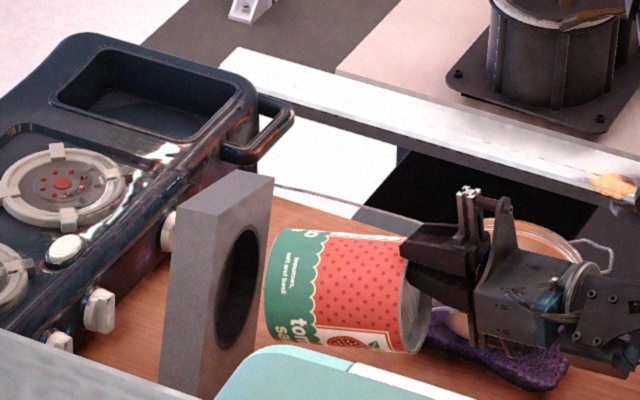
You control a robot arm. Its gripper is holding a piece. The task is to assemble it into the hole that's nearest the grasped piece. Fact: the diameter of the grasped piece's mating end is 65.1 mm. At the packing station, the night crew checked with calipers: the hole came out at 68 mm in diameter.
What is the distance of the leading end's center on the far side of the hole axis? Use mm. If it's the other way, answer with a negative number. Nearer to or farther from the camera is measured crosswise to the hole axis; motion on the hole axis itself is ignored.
-1.2
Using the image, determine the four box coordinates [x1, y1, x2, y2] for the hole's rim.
[215, 229, 258, 344]
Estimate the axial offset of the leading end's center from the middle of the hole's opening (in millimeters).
26.1 mm
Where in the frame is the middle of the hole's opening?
[237, 287]
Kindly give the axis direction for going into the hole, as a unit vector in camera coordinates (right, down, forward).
[-0.94, -0.20, 0.27]
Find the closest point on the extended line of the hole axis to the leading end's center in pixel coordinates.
[279, 296]
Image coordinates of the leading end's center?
[281, 284]
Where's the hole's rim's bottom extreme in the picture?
[224, 344]
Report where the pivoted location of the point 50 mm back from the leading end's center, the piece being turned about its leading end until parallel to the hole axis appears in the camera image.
[364, 303]
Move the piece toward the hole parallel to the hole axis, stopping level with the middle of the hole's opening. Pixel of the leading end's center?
[239, 275]
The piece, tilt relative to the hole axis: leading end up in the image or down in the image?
down
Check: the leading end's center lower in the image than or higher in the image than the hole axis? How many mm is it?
higher, 7.1 mm
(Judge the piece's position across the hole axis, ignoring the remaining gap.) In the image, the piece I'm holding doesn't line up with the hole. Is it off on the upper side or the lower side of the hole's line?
upper
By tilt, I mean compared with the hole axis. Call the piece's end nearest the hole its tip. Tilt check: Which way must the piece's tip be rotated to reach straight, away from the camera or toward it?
The tip must be rotated 2.8° toward the camera.
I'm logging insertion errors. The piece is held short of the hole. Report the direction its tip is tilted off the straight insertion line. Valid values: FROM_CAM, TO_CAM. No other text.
FROM_CAM
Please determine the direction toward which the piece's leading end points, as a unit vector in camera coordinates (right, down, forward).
[-0.95, -0.07, 0.31]
